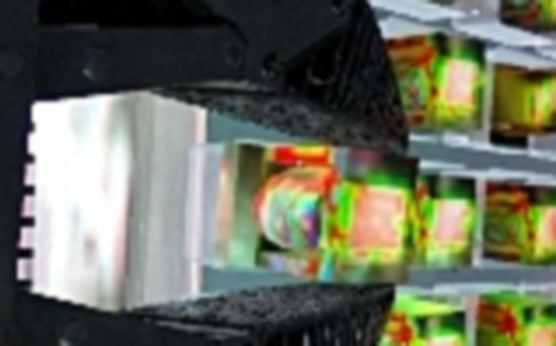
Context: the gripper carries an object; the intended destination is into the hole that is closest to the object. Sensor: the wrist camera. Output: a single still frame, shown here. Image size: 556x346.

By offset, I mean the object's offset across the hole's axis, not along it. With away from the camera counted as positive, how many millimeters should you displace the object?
14.9 mm
